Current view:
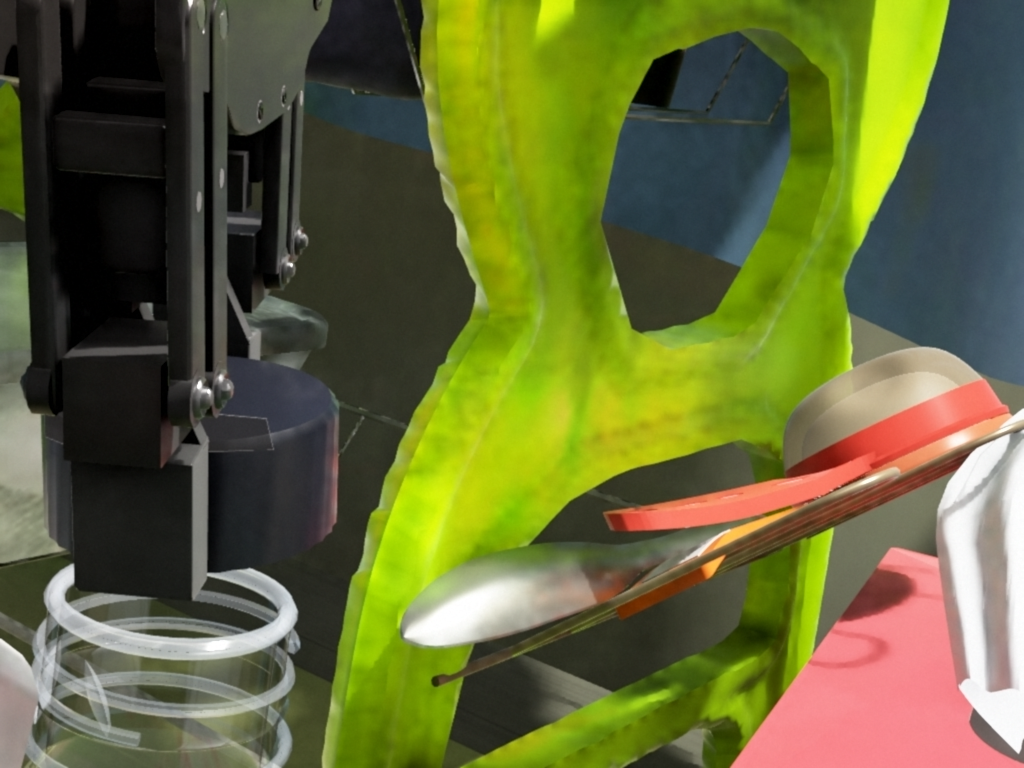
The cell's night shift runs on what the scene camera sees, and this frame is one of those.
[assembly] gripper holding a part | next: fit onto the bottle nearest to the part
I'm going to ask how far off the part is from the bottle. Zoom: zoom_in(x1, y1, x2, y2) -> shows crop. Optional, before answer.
zoom_in(0, 258, 510, 768)
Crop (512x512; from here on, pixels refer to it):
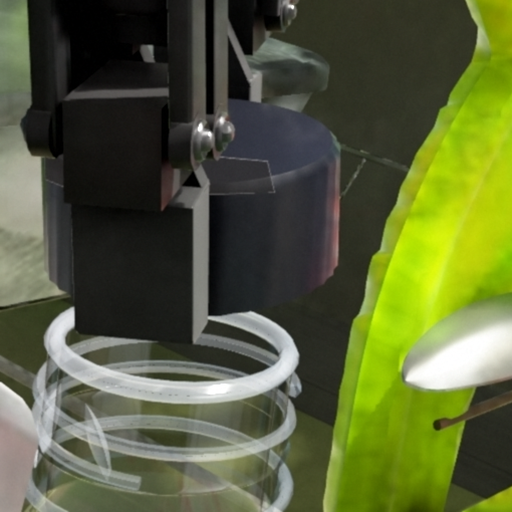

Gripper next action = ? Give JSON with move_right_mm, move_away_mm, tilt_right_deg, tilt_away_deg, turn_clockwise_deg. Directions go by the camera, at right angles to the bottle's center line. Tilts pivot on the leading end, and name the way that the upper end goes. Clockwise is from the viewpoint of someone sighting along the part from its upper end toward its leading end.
{"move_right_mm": -1.3, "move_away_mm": -11.2, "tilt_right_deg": 6, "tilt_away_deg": 4, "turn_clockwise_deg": 0}
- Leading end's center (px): x=193, y=257
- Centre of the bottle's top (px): x=174, y=336
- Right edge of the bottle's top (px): x=299, y=347
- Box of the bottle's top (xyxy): [45, 293, 298, 385]
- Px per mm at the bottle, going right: 7.6
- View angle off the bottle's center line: 69.0°
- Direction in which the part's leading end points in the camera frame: [-0.06, 0.95, 0.30]
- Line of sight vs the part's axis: 67.6°

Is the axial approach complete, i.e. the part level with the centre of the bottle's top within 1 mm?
No
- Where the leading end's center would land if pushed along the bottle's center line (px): x=187, y=308
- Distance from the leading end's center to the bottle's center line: 11 mm
